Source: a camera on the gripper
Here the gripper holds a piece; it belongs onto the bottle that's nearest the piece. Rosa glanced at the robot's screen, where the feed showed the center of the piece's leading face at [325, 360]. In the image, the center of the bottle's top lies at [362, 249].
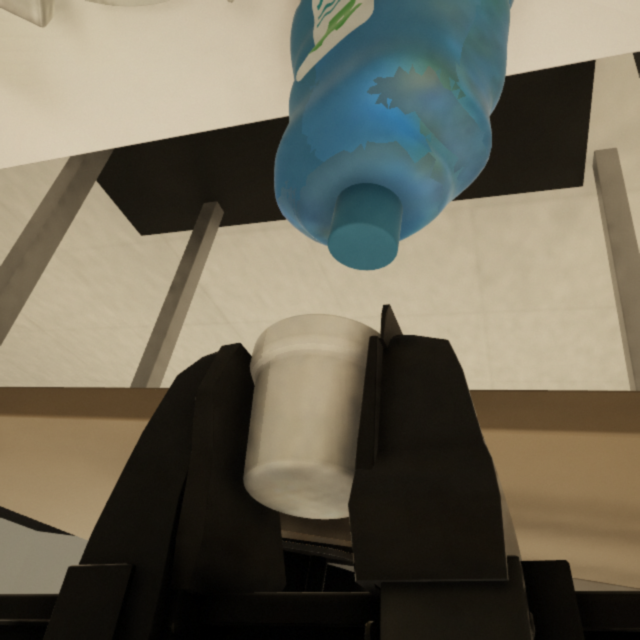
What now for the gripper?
Tilt the piece's rear end 2° left and 8° away from the camera, pivoting on its leading end. Shift the piece 3.2 mm right and 7.4 mm away from the camera. Then slide it straight on.
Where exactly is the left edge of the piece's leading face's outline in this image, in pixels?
[254, 350]
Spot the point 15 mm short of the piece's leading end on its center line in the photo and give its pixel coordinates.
[315, 438]
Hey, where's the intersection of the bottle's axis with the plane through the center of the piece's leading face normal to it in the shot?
[340, 382]
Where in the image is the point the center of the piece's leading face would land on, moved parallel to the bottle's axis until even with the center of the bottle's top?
[350, 223]
